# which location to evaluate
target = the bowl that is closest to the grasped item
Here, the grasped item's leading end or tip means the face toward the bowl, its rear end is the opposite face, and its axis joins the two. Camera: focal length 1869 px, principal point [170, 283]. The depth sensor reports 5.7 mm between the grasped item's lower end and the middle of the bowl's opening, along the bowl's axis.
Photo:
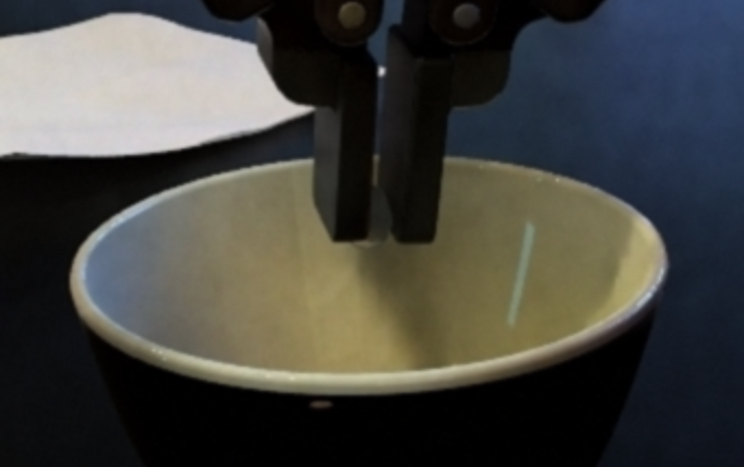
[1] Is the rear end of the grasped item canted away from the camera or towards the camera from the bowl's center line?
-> towards
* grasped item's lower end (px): [364, 221]
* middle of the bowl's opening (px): [363, 250]
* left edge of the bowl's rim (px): [85, 259]
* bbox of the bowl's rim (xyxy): [83, 156, 653, 371]
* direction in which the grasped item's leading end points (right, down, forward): [0.02, 0.78, 0.62]
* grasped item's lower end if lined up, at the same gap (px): [362, 222]
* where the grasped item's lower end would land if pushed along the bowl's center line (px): [365, 248]
